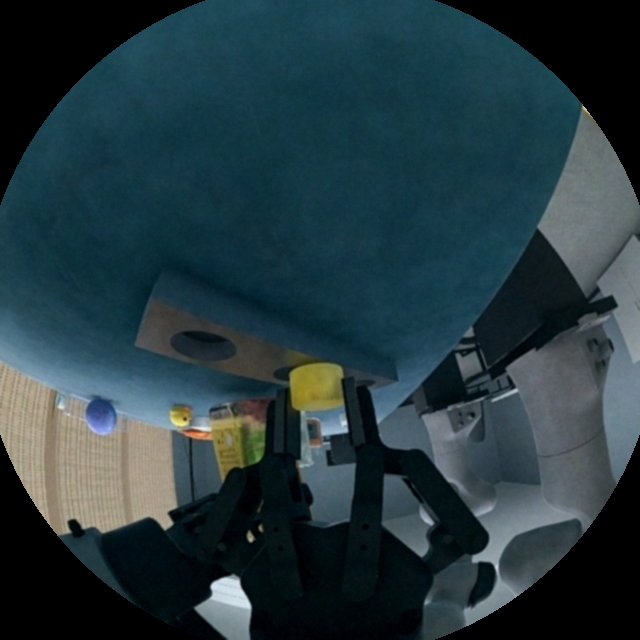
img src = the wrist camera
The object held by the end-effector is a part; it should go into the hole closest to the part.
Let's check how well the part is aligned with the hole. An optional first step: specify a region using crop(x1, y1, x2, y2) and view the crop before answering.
crop(220, 300, 390, 470)
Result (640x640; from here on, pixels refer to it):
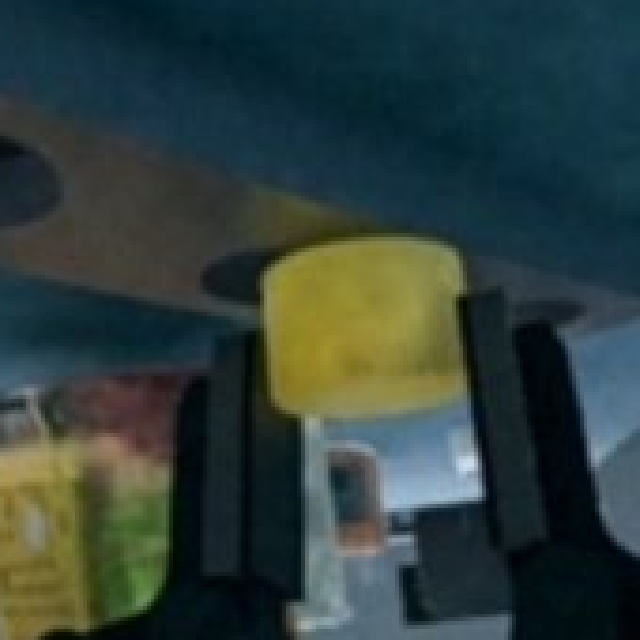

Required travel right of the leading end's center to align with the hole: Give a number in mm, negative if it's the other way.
-9.6

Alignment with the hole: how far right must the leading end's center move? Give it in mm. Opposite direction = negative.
-9.6

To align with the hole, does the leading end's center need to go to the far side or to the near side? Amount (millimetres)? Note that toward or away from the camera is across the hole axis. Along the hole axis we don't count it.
4.1 mm to the far side

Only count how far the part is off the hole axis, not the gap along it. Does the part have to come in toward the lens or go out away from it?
out

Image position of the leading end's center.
[361, 273]

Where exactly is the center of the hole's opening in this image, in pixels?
[298, 278]

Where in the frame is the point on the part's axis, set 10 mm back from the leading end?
[368, 336]

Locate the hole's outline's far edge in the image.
[304, 306]

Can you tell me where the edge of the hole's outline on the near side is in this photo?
[292, 243]

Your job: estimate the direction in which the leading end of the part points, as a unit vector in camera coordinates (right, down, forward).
[-0.11, -0.85, 0.52]

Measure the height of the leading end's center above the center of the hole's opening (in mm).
1.4

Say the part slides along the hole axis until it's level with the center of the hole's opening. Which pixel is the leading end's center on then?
[360, 264]

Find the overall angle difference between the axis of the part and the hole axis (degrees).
0
